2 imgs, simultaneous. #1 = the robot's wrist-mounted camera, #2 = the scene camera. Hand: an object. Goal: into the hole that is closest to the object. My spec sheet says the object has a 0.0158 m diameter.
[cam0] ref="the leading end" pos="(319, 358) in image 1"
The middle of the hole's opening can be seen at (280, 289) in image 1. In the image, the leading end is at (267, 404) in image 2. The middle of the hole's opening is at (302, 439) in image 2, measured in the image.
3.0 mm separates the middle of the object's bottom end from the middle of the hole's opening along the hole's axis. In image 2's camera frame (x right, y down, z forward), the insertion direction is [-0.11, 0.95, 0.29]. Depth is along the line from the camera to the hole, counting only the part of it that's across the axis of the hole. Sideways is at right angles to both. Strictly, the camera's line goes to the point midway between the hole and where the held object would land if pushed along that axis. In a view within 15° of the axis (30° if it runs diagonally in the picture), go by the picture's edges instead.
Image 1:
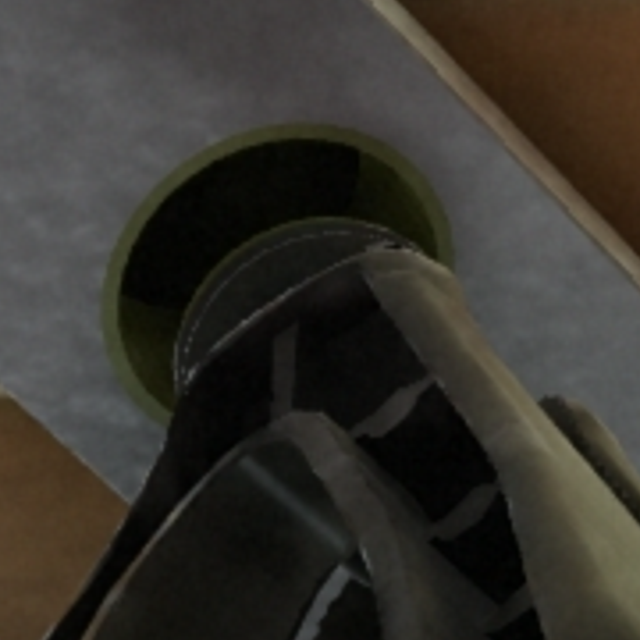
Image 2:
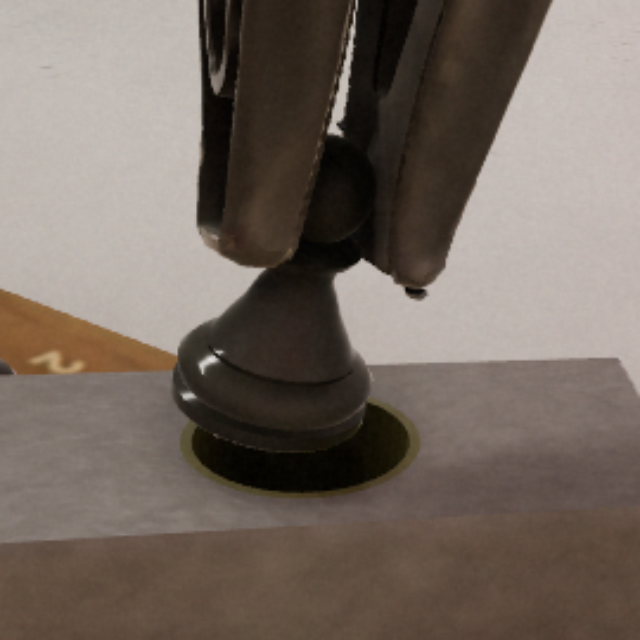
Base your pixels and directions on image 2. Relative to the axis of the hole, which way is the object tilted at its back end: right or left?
Right

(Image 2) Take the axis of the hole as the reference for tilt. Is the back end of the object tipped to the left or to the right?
right

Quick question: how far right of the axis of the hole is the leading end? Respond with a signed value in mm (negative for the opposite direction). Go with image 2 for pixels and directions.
-3.0

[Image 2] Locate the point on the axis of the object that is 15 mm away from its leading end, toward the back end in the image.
(309, 240)

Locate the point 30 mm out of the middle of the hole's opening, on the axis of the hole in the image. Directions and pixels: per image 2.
(319, 94)

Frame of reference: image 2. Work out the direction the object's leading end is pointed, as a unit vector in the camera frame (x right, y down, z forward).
[-0.29, 0.92, 0.27]

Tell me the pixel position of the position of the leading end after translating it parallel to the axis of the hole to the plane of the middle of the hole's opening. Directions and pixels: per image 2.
(265, 436)

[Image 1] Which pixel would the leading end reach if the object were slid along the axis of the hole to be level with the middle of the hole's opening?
(303, 331)
